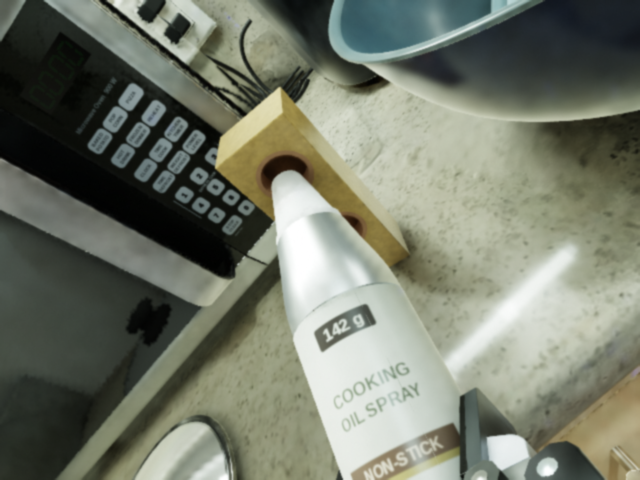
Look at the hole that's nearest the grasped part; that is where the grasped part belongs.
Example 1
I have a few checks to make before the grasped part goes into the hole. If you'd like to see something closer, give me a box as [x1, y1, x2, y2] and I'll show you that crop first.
[200, 150, 370, 320]
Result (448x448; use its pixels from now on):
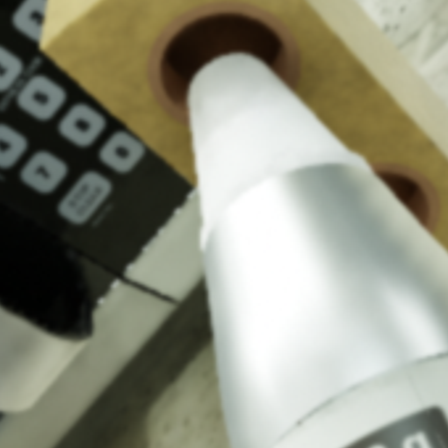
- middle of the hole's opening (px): (224, 69)
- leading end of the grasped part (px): (225, 78)
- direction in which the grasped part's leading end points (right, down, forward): [-0.35, -0.75, 0.56]
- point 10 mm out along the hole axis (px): (226, 94)
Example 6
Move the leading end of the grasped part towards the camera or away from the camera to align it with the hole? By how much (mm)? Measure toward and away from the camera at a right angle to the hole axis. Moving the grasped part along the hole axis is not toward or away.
towards, 0.4 mm
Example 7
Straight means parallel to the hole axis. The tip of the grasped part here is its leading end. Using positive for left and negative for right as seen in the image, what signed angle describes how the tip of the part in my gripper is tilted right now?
15°
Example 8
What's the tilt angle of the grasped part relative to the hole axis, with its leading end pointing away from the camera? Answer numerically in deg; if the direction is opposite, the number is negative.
-14
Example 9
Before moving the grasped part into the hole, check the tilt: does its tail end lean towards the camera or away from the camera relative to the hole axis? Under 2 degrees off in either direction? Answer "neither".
away
